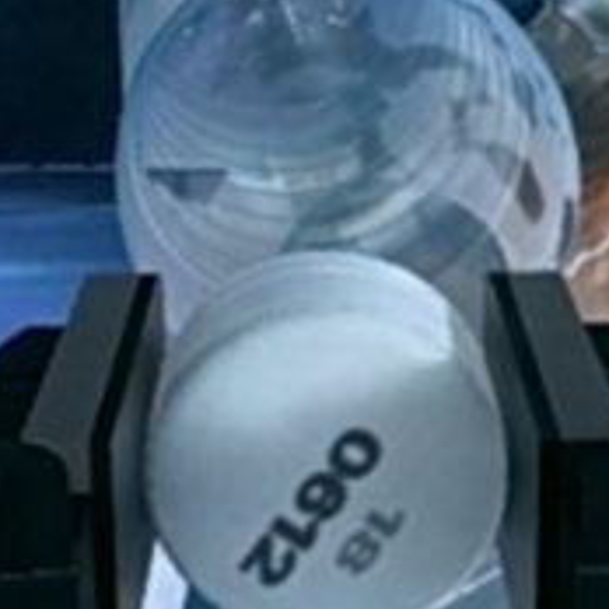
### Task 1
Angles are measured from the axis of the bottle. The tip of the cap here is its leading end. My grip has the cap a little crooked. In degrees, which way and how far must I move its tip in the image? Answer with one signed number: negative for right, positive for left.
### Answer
5°
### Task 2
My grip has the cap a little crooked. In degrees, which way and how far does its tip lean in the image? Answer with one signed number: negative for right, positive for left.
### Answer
-5°
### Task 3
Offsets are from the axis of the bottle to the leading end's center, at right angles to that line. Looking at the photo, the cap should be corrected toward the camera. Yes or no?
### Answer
No
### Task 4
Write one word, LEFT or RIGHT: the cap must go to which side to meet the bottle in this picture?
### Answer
RIGHT
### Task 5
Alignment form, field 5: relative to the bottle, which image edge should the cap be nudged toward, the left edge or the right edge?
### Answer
Right edge
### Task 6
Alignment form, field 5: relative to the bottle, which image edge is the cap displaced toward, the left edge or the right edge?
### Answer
Left edge
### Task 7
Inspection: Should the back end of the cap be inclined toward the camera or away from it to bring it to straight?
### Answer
The back end should be inclined 7° away from the camera.
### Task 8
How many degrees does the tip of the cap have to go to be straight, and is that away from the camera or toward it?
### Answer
7°, toward the camera
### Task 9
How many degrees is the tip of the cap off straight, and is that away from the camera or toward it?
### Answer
7°, away from the camera
